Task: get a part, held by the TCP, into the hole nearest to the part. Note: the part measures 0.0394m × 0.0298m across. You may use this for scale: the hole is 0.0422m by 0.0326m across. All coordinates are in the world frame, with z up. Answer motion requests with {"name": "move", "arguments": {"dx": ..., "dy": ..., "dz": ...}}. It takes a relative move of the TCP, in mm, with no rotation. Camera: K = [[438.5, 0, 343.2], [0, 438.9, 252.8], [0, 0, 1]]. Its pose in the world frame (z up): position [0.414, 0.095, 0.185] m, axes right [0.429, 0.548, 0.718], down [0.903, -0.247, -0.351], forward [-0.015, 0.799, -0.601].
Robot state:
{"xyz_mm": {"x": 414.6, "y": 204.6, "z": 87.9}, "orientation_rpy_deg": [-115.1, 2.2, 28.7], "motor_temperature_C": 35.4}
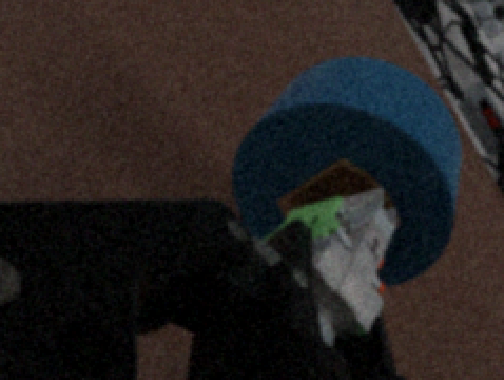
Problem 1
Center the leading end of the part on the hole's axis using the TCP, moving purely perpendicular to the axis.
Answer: {"name": "move", "arguments": {"dx": 2.0, "dy": 1.2, "dz": -13.6}}
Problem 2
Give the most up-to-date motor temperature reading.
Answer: 35.4 C
